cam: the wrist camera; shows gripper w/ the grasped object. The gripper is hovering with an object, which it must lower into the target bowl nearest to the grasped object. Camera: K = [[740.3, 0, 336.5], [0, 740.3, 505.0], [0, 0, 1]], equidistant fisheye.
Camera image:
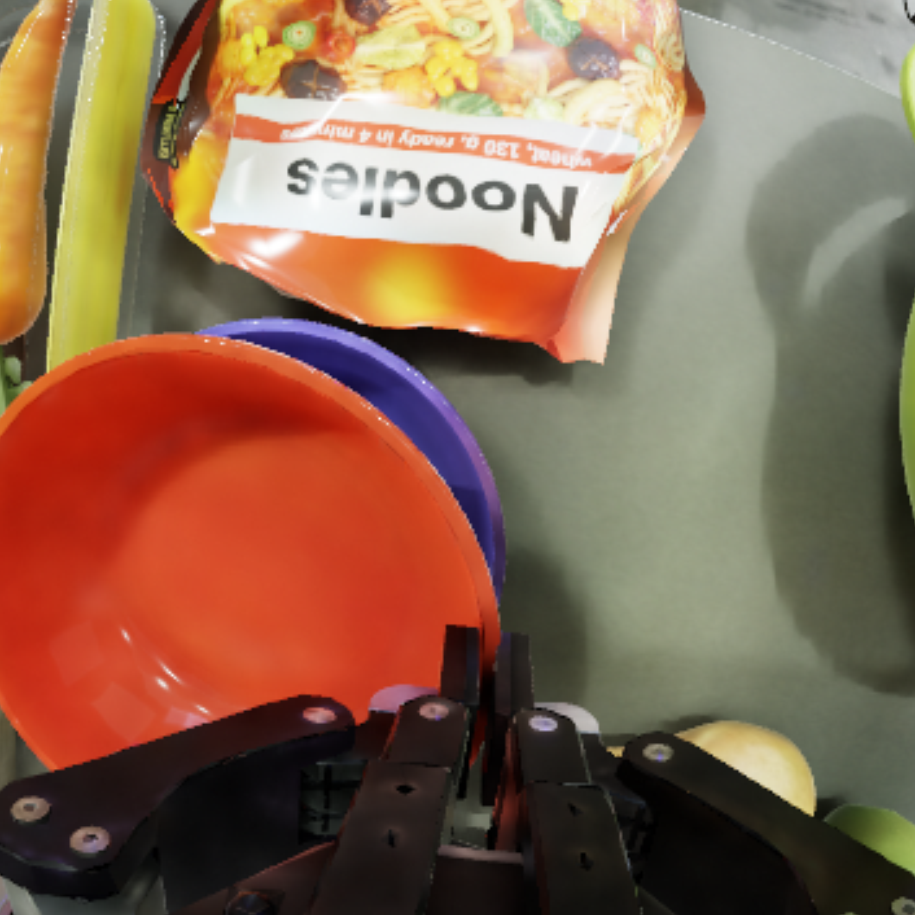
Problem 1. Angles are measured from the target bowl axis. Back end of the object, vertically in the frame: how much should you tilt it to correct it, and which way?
2.5°, up
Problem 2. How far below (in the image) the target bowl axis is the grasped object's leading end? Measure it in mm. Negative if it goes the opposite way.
0.4
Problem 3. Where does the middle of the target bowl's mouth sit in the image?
(271, 552)
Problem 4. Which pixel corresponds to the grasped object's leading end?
(257, 570)
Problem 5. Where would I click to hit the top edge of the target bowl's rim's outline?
(267, 329)
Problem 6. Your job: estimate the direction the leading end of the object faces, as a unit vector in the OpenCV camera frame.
[0.24, -0.29, 0.93]
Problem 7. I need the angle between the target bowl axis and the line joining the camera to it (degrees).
25.1°
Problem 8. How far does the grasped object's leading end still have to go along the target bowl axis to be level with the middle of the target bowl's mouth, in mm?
15.5 mm
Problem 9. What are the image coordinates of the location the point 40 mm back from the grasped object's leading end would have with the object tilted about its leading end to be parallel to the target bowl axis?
(204, 625)
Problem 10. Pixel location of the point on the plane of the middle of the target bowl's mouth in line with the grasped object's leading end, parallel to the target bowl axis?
(272, 554)
